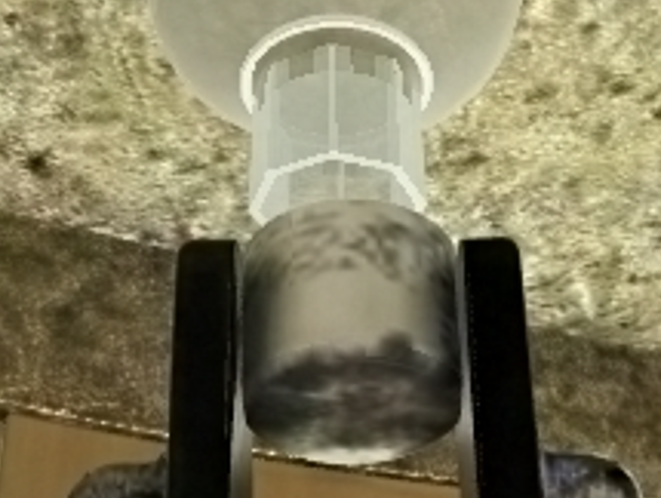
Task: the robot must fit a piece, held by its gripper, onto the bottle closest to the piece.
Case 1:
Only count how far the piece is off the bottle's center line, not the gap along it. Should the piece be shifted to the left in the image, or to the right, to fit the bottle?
It should be shifted to the left.

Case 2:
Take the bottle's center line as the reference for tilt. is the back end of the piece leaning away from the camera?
no

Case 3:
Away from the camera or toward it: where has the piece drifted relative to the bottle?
Away from it

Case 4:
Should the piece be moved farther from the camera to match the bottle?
No
